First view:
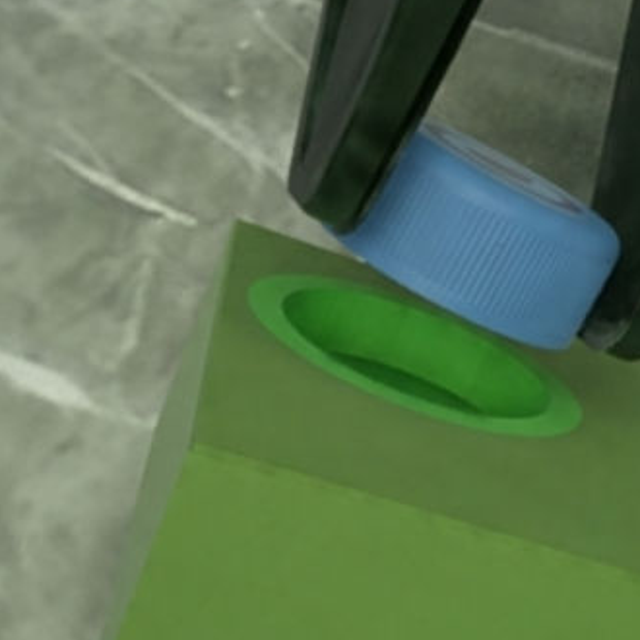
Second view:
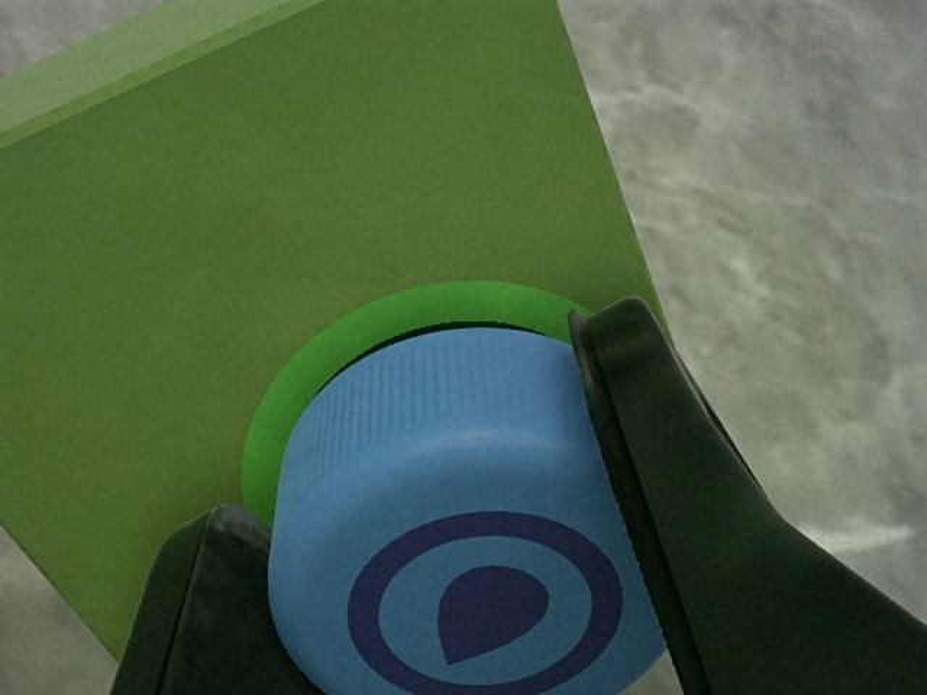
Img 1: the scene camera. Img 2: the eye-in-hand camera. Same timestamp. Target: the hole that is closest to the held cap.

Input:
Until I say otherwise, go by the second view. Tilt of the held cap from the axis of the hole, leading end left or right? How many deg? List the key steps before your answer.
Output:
Leading end at [473, 490]
10 mm back along its center line: [482, 575]
If it were straight, that would be at [495, 567]
The difference has a component of 14.9 px left
At about 12.87 px/mm, that's 14.9 / 12.87 = 1.2 mm
Its rear end leans asin(1.2 / 10) = 7° that way, so its leading end points right
=> Right, 7 degrees
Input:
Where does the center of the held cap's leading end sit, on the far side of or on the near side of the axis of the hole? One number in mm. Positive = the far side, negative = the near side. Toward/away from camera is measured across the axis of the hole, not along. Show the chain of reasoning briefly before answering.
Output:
The second view: leading end at [473, 490], hole at [459, 474]
The first view: leading end at [443, 274], hole at [419, 350]
Let g be the gap along the axis, d the offset away from the second view's camera, and s the offset to the right in the second view
s ≈ 0.9 mm
In the second view it looks 1.6 mm out along the axis: 0.6 g + 0.8 d - 0.01 s = 1.6
In the first view it looks 9.0 mm out along the axis: 0.96 g + 0.29 d - 0.01 s = 9.0
Solving: g = 11.3 mm, d = -6.5 mm
=> -6.5
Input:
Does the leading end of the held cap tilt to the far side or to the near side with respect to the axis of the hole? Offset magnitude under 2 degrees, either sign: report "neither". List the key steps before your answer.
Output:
Leading end at [473, 490]
10 mm back along its center line: [482, 575]
If it were straight, that would be at [495, 567]
The difference has a component of 5.0 px to the far side
At about 9.76 px/mm, that's 5.0 / 9.76 = 0.5 mm
Its rear end leans asin(0.5 / 10) = 3° that way, so its leading end points to the near side
=> Near side
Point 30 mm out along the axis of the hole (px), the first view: [513, 121]
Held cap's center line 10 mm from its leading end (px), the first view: [485, 198]
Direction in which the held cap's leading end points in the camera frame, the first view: [-0.50, 0.86, 0.12]
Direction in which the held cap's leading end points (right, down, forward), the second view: [-0.05, -0.54, 0.84]
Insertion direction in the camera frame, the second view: [-0.16, -0.47, 0.87]
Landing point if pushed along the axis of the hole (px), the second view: [454, 420]
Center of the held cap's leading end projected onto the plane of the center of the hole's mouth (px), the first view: [407, 363]
